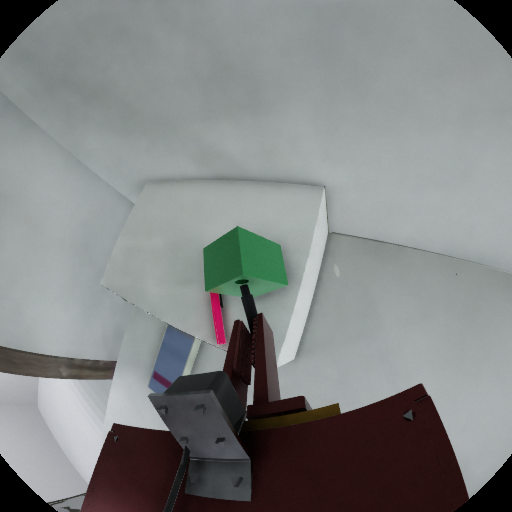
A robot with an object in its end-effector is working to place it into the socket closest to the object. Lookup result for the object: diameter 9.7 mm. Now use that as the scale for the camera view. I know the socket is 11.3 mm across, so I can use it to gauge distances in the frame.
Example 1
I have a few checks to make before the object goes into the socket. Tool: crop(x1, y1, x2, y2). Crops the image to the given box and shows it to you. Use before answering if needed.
crop(200, 240, 300, 340)
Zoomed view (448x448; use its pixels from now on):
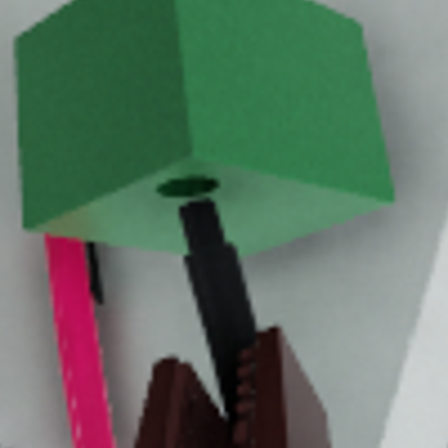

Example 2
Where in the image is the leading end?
[196, 206]

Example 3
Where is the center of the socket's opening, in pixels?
[187, 187]

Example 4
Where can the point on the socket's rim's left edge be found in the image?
[155, 190]

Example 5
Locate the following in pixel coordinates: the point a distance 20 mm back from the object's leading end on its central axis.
[225, 311]

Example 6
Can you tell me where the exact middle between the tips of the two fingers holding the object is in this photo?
[241, 393]

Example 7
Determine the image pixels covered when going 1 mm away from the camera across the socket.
1.7

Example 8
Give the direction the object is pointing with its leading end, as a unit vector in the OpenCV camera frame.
[-0.27, -0.87, 0.42]

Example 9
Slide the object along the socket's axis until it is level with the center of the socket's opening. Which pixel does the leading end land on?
[194, 190]

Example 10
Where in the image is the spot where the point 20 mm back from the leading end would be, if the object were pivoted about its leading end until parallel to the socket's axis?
[209, 315]

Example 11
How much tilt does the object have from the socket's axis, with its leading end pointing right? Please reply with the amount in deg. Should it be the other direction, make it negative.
-8

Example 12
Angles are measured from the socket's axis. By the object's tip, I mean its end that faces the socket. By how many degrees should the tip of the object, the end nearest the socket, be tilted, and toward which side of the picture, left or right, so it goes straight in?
8° to the right

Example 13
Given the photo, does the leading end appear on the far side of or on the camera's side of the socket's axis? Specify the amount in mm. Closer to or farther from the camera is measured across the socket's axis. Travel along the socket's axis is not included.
Unclear from this view: somewhere between 8.0 mm to the camera's side and 4.0 mm to the far side. A closer look or another angle would help.
